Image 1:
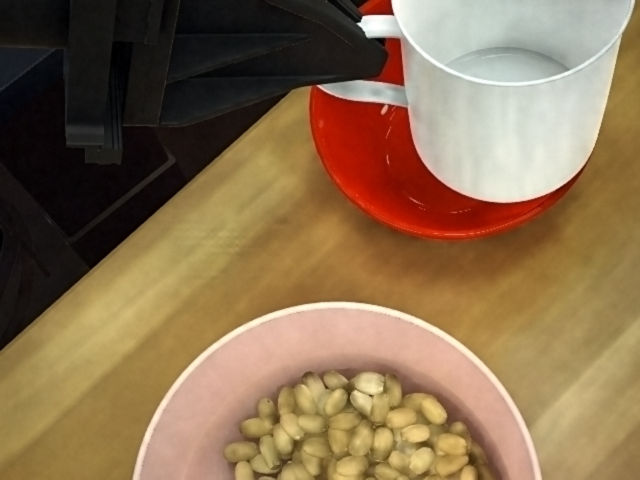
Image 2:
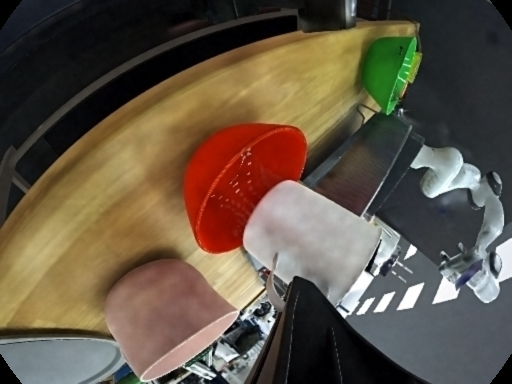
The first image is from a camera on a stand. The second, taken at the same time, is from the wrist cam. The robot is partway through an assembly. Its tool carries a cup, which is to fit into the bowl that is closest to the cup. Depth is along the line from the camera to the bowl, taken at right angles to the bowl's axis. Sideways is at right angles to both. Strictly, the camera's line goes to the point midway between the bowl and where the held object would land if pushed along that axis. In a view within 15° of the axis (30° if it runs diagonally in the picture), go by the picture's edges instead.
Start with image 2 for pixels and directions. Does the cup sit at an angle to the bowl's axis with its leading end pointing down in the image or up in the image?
down
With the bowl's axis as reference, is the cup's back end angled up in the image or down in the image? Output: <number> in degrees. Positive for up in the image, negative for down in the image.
5.0
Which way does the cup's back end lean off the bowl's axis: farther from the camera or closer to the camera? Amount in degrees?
closer, 3.0 degrees
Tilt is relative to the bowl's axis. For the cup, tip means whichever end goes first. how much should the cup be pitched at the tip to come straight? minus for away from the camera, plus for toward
+3.0°
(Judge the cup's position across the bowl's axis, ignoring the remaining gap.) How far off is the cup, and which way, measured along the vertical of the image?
5.6 mm toward the bottom
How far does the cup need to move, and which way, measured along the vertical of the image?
5.6 mm toward the top
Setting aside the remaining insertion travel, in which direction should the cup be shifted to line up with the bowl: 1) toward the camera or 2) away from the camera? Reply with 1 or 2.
1
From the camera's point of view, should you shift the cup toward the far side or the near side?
The near side
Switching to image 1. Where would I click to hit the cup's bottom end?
x=503, y=125
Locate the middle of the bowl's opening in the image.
x=452, y=101
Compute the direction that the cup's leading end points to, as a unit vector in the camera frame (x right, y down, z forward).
[0.11, 0.44, 0.89]
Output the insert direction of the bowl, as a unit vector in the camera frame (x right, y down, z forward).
[0.11, 0.35, 0.93]
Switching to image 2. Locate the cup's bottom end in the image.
x=269, y=215
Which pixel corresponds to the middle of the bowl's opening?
x=259, y=197
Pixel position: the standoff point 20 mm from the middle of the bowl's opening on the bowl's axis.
x=279, y=213
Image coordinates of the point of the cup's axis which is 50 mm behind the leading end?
x=321, y=250
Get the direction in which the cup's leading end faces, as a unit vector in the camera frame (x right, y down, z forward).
[-0.74, -0.47, 0.48]
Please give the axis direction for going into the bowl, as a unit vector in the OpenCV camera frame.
[-0.70, -0.56, 0.44]
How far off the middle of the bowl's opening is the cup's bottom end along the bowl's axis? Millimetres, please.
7.5 mm
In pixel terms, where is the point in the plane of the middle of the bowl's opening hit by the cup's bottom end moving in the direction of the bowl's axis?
x=263, y=210
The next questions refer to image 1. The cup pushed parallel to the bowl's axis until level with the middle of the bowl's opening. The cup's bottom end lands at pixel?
x=502, y=134
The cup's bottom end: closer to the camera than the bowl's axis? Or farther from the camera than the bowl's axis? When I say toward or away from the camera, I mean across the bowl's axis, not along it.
closer
